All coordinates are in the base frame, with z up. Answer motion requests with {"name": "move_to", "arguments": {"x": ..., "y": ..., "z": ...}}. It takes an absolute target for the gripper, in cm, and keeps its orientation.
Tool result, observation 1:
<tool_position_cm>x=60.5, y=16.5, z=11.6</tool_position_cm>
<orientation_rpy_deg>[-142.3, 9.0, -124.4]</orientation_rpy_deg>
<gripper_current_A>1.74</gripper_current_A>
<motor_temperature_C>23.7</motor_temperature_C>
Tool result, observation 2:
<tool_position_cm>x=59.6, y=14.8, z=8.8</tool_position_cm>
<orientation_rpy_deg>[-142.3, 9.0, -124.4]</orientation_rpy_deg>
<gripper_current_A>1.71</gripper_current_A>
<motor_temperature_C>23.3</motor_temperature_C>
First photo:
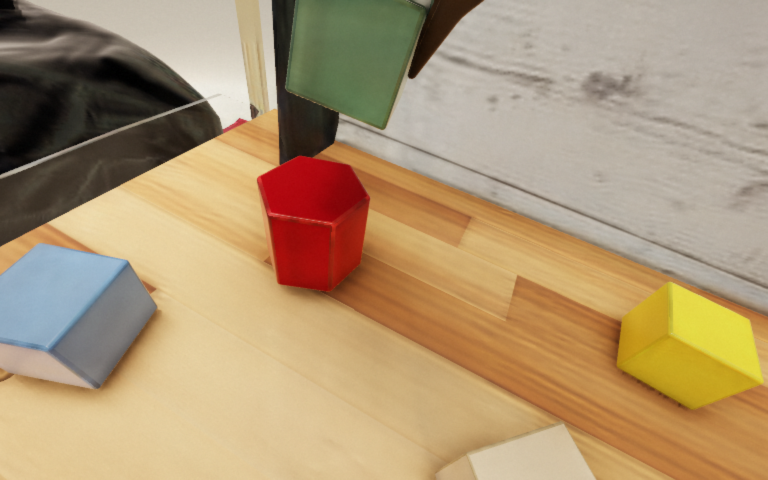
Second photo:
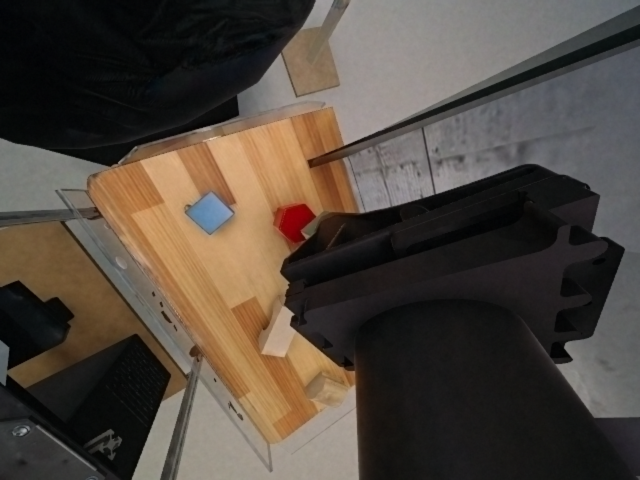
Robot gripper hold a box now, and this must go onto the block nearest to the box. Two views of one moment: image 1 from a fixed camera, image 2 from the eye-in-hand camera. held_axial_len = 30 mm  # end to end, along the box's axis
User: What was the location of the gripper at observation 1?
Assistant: x=60.5, y=16.5, z=11.6
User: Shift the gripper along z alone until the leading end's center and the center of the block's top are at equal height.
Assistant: {"name": "move_to", "arguments": {"x": 59.6, "y": 14.8, "z": 5.4}}
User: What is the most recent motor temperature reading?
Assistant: 23.3 C
